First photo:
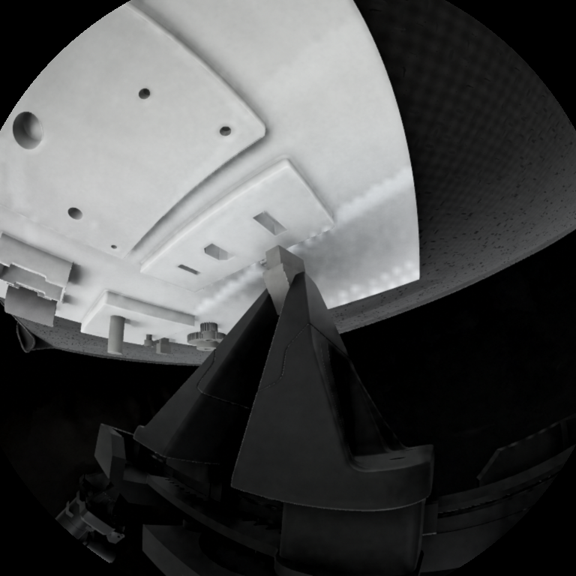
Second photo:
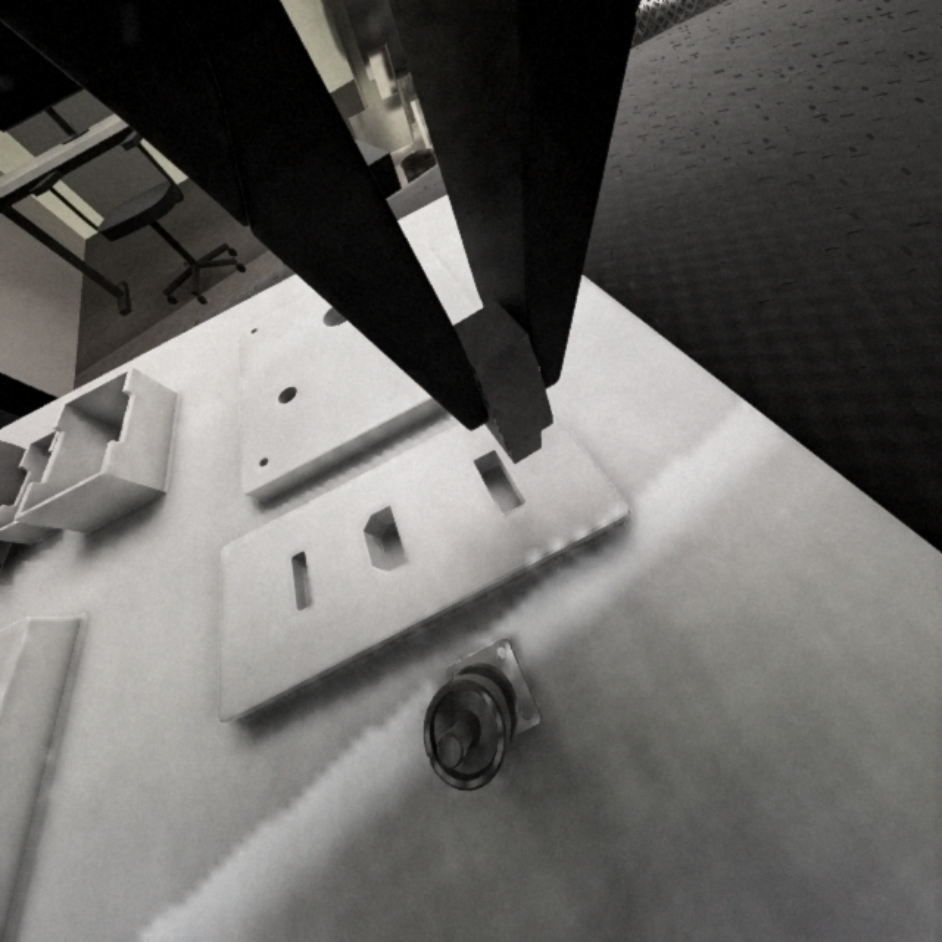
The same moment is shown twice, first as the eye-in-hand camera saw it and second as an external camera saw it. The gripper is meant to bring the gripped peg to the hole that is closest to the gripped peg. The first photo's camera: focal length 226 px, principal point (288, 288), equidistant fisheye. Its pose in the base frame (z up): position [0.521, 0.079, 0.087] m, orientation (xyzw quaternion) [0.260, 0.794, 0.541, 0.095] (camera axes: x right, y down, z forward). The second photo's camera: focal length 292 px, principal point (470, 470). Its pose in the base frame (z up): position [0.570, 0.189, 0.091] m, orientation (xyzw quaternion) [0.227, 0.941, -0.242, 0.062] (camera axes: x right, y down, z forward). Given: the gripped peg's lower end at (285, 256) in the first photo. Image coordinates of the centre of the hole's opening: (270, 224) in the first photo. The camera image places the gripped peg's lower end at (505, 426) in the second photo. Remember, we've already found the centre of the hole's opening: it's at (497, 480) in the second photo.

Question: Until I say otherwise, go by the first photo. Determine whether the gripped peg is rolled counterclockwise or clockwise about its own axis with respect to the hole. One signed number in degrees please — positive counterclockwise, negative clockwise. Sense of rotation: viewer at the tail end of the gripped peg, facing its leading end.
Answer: 5
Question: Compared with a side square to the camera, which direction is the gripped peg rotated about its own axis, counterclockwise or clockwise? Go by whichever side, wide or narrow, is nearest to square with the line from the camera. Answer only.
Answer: Counterclockwise
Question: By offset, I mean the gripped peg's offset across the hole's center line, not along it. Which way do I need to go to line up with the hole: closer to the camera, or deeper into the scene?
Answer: Deeper into the scene.
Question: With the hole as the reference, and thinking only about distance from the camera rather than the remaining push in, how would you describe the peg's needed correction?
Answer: Further from the camera
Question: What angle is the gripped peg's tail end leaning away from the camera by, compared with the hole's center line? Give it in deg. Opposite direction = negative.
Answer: 1
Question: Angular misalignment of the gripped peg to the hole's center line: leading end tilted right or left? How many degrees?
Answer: 0°
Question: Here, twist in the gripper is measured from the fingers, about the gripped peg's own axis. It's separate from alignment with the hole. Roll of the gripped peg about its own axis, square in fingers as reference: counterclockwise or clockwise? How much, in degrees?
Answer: 2° counterclockwise
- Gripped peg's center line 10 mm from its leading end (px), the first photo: (288, 276)
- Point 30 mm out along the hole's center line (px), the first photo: (277, 278)
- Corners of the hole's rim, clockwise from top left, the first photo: (252, 218), (265, 210), (287, 230), (275, 236)
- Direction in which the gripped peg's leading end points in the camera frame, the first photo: [-0.14, -0.92, 0.38]
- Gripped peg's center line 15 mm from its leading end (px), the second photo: (495, 381)
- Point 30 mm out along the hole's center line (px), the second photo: (475, 420)
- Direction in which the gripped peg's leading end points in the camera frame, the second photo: [0.22, 0.41, 0.89]
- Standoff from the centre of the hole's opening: 21.7 mm
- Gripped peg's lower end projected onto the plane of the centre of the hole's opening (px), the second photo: (514, 468)
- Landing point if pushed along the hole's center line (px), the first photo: (279, 218)
